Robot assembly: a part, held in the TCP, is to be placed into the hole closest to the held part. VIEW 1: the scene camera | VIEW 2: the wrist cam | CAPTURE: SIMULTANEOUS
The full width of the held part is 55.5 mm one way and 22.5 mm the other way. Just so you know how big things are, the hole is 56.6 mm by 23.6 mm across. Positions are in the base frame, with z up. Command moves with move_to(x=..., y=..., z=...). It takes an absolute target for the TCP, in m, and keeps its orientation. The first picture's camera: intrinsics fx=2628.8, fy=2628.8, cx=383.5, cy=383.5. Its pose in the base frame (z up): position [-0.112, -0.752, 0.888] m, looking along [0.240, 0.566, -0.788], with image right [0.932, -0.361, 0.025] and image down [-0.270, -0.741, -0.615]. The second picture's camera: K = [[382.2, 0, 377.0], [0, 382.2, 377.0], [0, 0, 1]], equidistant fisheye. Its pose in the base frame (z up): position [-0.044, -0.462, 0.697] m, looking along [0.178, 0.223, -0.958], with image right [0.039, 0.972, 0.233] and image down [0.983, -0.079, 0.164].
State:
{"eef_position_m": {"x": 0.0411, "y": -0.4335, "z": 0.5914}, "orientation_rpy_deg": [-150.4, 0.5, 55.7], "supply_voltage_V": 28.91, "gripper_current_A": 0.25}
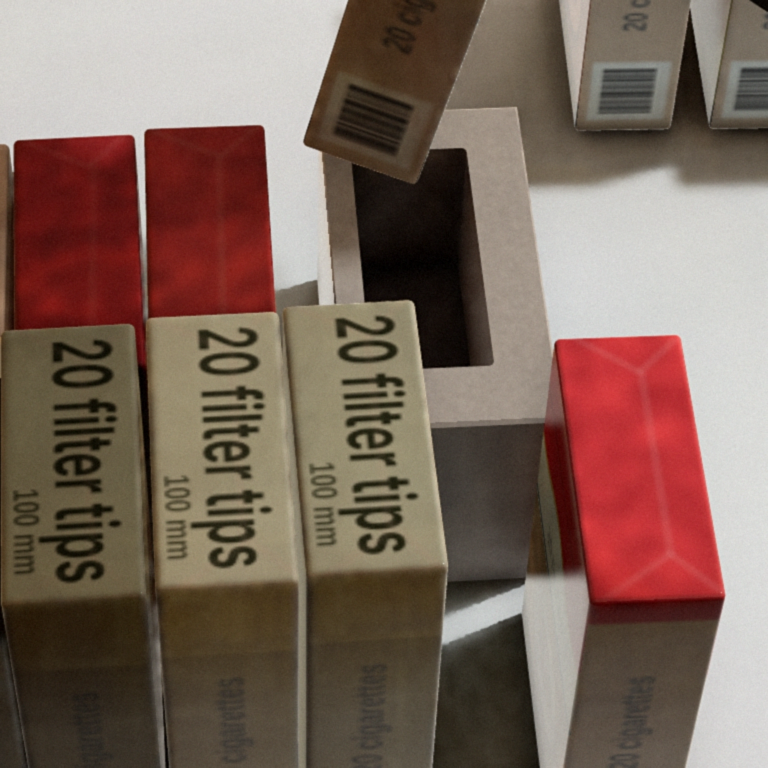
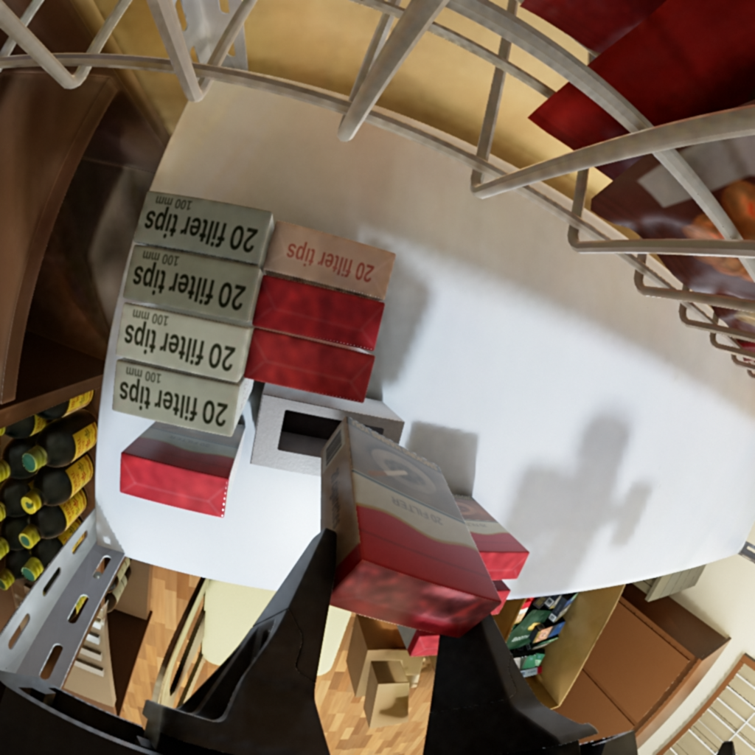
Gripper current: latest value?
0.25 A
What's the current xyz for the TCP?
{"x": 0.0411, "y": -0.4335, "z": 0.5914}
